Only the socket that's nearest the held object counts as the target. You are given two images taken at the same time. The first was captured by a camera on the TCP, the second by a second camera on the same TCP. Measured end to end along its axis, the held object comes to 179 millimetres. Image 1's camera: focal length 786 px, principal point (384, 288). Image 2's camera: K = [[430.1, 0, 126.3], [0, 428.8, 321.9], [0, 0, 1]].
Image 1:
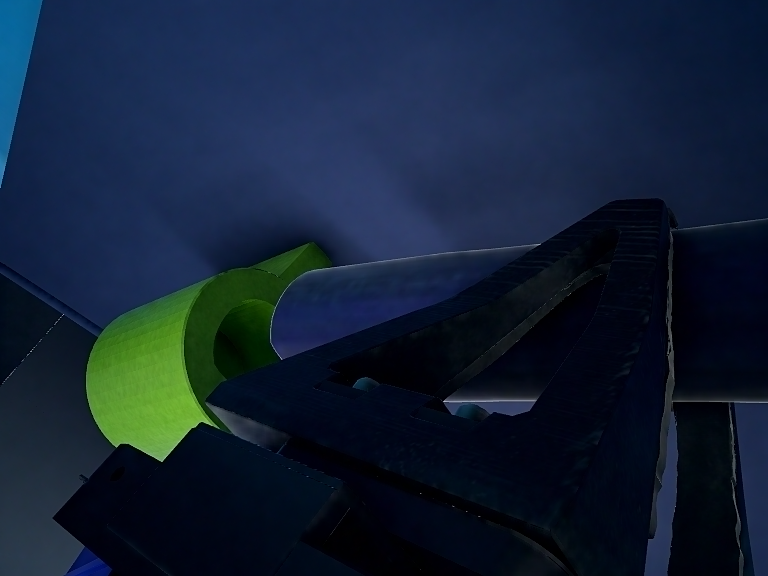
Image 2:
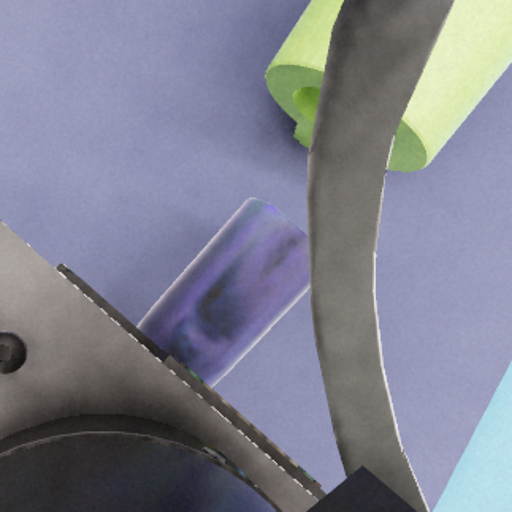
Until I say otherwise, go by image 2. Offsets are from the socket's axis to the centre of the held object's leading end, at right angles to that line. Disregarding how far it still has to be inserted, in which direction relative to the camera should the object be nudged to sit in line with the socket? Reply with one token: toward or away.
away

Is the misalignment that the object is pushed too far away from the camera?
No

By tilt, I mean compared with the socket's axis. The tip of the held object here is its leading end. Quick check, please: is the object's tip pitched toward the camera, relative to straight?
No

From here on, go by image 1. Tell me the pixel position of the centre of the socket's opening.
(261, 355)

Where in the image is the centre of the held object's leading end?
(316, 334)

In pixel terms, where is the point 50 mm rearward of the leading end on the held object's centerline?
(472, 326)

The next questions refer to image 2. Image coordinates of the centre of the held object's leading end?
(288, 231)

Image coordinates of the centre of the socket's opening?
(340, 121)

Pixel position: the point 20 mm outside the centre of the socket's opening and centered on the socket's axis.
(298, 180)

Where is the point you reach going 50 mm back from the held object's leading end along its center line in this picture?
(182, 346)

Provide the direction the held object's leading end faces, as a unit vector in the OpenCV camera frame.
[0.65, -0.74, -0.19]

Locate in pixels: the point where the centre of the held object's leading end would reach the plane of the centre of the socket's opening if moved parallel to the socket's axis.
(364, 129)

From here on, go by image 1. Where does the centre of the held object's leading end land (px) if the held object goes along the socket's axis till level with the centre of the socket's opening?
(238, 356)
